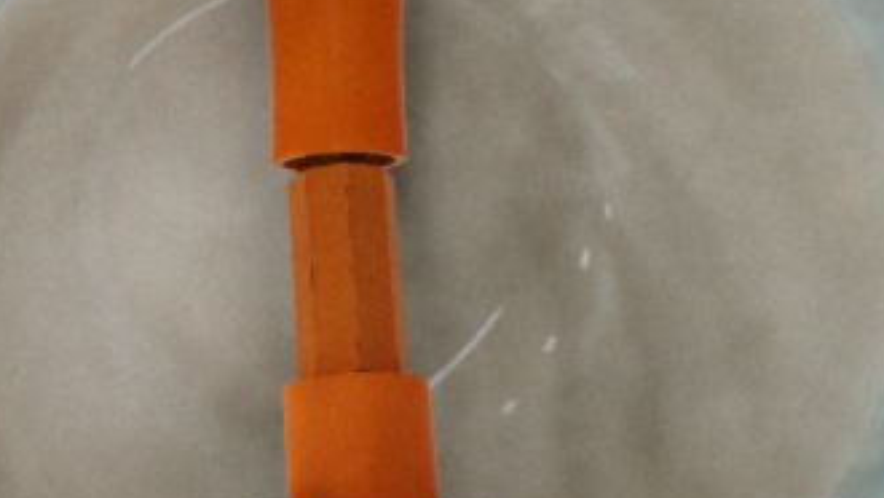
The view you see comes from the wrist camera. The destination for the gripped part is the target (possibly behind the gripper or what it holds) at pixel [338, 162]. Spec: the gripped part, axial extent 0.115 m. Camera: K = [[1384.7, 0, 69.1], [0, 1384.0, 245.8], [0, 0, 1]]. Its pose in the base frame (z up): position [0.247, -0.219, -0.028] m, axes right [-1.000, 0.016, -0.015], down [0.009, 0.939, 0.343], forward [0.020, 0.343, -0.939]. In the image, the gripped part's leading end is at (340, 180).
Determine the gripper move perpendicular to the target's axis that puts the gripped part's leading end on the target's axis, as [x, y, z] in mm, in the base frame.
[-0.4, 1.3, -2.6]
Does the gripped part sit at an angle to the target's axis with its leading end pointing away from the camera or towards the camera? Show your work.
If it were straight, the gripped part would be seen about 81° from end-on
It's seen about 71° from end-on
Its tail end leans 81 - 71 = 10° towards the camera, so its leading end points away from the camera
Final answer: Away
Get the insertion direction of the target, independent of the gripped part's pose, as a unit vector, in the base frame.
[0.00, -0.90, -0.45]
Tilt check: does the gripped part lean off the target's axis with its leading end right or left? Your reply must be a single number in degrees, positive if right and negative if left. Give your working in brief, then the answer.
Leading end at (340, 180)
30 mm back along its center line: (356, 410)
If it were straight, that would be at (347, 413)
The difference has a component of 9.0 px right
At about 8.16 px/mm, that's 9.0 / 8.16 = 1.1 mm
Its tail end leans asin(1.1 / 30) = 2° that way, so its leading end points left
Final answer: -2
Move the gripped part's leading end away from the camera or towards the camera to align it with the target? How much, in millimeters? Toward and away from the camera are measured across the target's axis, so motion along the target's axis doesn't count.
2.9 mm away
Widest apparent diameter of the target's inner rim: 115 px
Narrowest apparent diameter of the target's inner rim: 19 px
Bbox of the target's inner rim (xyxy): [282, 152, 396, 171]
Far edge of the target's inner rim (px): (339, 171)
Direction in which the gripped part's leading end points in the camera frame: [-0.01, -0.96, 0.29]
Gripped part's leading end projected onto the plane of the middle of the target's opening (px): (339, 158)
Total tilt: 10 degrees
